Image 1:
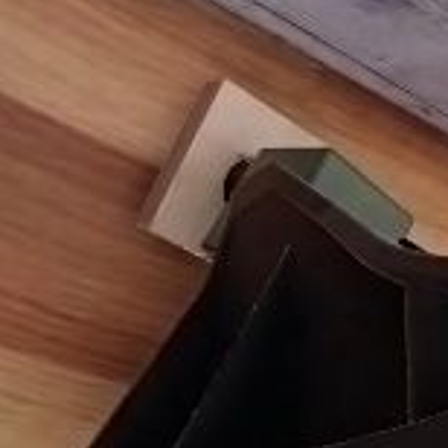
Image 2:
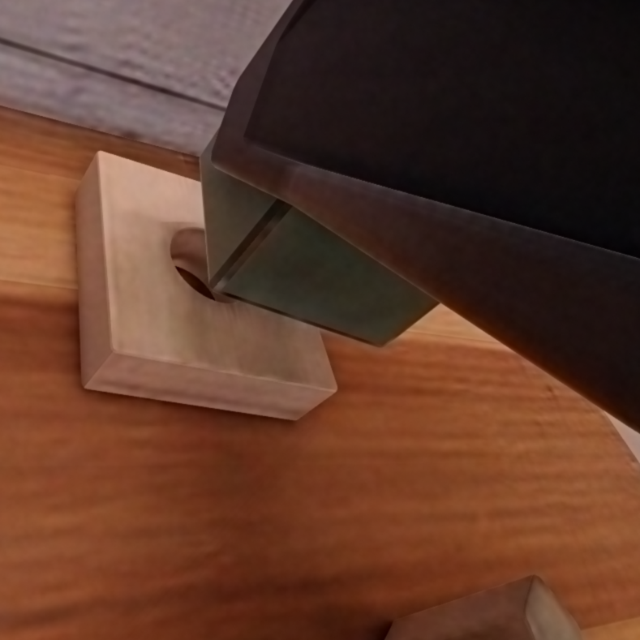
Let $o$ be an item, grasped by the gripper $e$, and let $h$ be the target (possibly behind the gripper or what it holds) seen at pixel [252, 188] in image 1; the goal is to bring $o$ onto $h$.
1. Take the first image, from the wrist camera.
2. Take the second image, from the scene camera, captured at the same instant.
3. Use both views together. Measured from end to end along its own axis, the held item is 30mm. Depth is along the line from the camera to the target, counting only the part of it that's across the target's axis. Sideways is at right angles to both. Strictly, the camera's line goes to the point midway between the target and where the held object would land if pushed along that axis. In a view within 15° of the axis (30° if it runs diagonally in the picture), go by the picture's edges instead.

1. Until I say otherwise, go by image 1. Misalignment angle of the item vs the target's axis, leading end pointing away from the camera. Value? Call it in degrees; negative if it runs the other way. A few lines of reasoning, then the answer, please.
If it were straight, the item would be seen about 31° from end-on
It's seen about 31° from end-on
Its tail end leans 31 - 31 = 0°
Answer: 0
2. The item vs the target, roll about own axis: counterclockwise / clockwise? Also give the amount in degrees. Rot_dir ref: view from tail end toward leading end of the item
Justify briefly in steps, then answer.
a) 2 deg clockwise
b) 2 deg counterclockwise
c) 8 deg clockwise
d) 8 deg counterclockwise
Across its leading end, its midline runs from (242,278) to (302,178)
Matched to the target, that would run from (248,282) to (296,175)
So it's rolled about 8° clockwise
Answer: c
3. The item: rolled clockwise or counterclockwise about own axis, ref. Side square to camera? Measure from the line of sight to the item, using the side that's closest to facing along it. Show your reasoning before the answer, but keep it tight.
Across its leading end, its midline runs from (242,278) to (302,178)
Square to the camera, that would run from (260,285) to (285,170)
So it's rolled about 22° clockwise
Answer: Clockwise
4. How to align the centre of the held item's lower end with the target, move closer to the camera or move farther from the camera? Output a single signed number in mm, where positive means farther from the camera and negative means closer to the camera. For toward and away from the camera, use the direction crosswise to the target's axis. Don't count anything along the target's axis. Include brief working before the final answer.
Image 1: leading end at (273,228), target at (252,188)
Image 2: leading end at (283,249), target at (213,262)
Let g be the gap along the axis, d the offset away from image 1's camera, and s the offset downward in image 1
s ≈ 8.8 mm
In image 1 it looks 6.4 mm out along the axis: 0.48 g + 0.87 d - 0.04 s = 6.4
In image 2 it looks 8.5 mm out along the axis: 0.79 g + 0.5 d - 0.35 s = 8.5
Solving: g = 15.0 mm, d = -0.5 mm
Answer: 0.5
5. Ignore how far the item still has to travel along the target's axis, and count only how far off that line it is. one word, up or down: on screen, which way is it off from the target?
down
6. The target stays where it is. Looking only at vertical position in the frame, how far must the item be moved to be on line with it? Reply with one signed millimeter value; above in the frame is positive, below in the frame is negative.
+8.8 mm
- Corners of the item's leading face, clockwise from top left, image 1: (260,145), (341,209), (285,306), (196,247)
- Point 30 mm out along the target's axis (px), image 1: (316,198)
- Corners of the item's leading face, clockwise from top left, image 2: (195,157), (341,217), (383,354), (205,294)
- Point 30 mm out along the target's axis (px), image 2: (319,138)
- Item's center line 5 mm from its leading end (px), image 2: (303,228)
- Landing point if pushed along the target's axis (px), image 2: (231,304)
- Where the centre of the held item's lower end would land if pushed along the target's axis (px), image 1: (244,221)
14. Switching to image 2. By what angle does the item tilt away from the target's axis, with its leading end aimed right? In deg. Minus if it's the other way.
1
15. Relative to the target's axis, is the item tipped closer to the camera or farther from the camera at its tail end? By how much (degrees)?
0 deg
